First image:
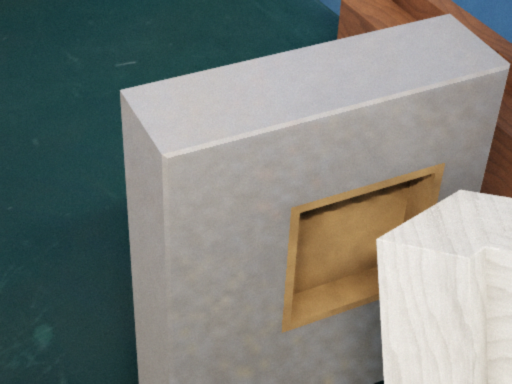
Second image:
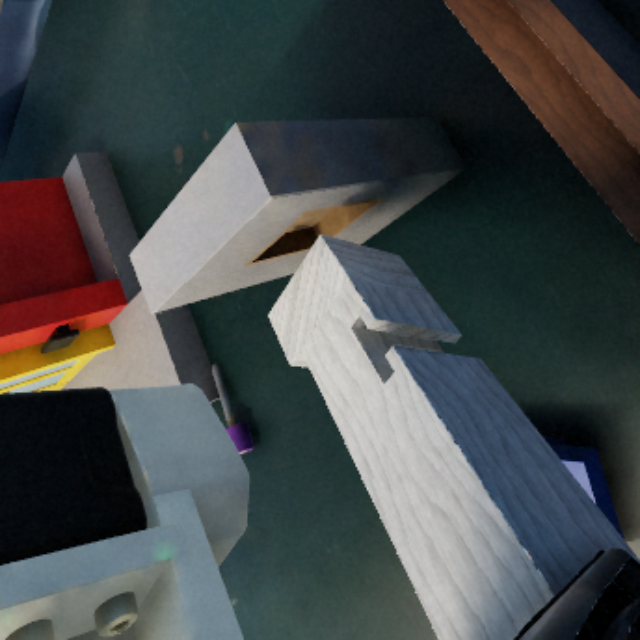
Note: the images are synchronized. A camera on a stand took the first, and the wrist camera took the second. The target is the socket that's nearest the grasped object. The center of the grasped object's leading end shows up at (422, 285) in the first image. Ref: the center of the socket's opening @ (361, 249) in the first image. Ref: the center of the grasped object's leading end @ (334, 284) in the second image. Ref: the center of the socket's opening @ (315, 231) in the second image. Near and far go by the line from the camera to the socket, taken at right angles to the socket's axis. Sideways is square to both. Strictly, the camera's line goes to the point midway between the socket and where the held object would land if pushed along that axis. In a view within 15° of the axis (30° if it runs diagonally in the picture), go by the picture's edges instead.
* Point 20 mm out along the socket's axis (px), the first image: (398, 295)
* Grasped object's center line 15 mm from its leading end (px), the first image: (473, 297)
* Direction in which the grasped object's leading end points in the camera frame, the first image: [-0.76, -0.14, 0.64]
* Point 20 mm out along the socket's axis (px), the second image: (336, 273)
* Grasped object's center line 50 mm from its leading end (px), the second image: (395, 384)
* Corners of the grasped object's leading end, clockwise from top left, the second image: (320, 233), (399, 255), (346, 328), (267, 315)
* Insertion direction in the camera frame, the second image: [-0.42, -0.85, 0.31]
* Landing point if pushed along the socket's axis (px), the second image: (308, 230)
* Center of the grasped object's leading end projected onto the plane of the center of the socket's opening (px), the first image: (374, 228)

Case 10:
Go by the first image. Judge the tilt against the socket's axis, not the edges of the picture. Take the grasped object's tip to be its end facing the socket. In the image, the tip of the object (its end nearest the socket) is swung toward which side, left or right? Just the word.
left

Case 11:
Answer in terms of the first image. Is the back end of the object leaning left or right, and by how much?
Right, 32°

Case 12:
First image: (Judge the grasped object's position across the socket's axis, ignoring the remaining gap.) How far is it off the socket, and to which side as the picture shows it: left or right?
6.9 mm to the right

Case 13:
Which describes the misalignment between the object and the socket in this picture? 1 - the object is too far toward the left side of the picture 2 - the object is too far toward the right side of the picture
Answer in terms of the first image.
2

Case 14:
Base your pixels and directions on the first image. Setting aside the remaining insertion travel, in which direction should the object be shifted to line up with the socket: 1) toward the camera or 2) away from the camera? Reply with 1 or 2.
2

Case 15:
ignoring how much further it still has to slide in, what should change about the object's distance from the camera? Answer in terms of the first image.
make it farther

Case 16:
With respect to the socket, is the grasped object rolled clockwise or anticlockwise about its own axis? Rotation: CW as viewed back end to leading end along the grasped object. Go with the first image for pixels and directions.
Clockwise

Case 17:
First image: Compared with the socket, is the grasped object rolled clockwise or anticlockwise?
Clockwise

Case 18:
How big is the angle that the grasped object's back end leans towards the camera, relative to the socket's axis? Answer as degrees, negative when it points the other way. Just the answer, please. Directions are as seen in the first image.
3

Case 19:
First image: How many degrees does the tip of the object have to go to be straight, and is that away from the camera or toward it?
3°, toward the camera

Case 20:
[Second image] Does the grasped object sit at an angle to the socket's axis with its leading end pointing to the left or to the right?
Left

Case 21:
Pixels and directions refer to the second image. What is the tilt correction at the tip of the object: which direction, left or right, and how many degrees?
Right, 4°
